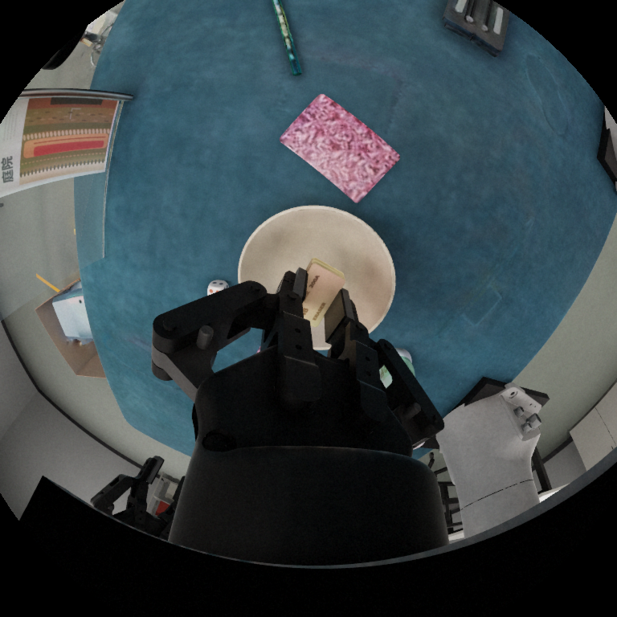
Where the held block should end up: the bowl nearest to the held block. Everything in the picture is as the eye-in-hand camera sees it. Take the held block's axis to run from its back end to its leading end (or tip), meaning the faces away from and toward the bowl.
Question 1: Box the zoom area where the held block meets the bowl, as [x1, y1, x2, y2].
[180, 120, 450, 390]
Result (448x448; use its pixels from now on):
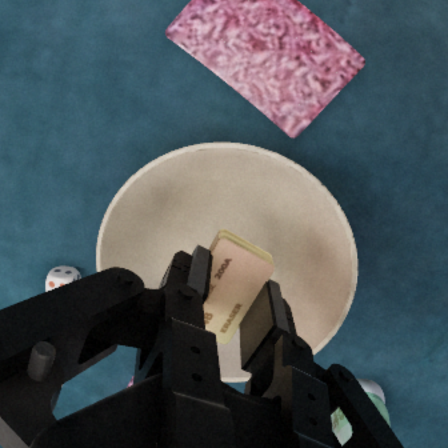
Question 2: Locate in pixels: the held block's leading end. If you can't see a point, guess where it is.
(223, 281)
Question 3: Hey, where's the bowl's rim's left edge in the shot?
(100, 252)
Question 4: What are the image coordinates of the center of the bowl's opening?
(223, 278)
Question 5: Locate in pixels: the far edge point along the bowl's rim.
(201, 375)
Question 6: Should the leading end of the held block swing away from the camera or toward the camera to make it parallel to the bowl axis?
Toward
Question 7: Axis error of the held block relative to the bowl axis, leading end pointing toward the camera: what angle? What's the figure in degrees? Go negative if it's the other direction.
-3
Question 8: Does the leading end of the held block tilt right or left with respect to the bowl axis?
Left
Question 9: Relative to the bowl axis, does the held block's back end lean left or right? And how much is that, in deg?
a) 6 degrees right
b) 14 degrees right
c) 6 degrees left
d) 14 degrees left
a
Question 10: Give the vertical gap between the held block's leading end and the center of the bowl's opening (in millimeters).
2.4
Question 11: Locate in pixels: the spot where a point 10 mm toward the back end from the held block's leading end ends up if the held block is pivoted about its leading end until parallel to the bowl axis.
(221, 292)
